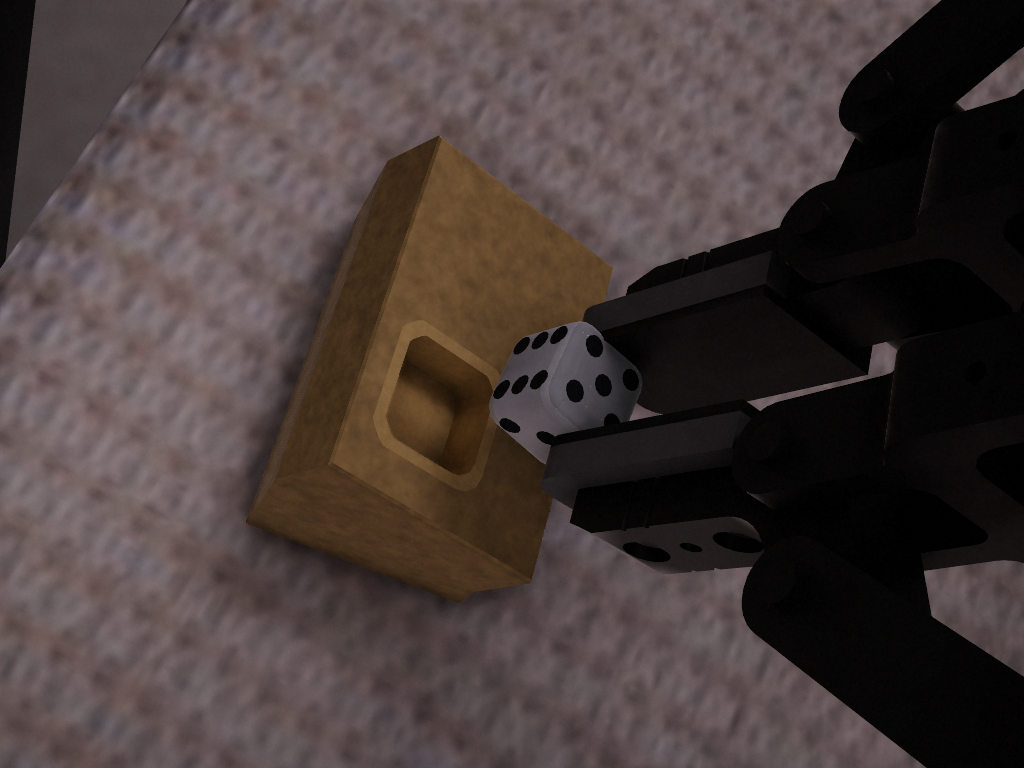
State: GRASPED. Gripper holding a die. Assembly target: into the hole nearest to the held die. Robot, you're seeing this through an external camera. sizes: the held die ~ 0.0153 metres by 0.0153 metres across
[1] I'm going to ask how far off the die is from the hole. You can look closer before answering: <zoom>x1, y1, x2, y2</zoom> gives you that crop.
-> <zoom>330, 280, 690, 640</zoom>
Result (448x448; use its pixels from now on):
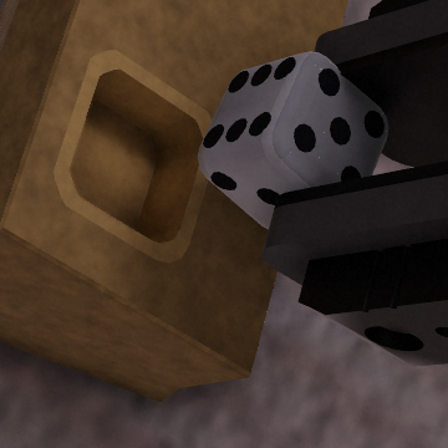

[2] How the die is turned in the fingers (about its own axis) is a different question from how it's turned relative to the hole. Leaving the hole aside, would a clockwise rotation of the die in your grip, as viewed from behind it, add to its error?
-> Yes

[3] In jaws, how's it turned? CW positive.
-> +10°

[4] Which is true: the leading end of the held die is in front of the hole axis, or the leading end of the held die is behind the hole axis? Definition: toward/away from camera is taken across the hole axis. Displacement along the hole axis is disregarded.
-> behind

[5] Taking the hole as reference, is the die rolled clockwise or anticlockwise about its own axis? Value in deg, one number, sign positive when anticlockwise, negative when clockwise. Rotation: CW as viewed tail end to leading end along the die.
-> -8

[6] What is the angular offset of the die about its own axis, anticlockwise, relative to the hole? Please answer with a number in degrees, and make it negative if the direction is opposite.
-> -8
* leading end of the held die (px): [249, 153]
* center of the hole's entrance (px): [139, 156]
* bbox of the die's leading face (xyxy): [183, 67, 311, 240]
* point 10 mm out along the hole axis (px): [193, 140]
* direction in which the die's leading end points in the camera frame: [-0.65, 0.17, 0.74]
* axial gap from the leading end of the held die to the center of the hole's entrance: 13.7 mm
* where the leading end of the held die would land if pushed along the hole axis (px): [173, 174]
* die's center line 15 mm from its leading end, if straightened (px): [340, 128]
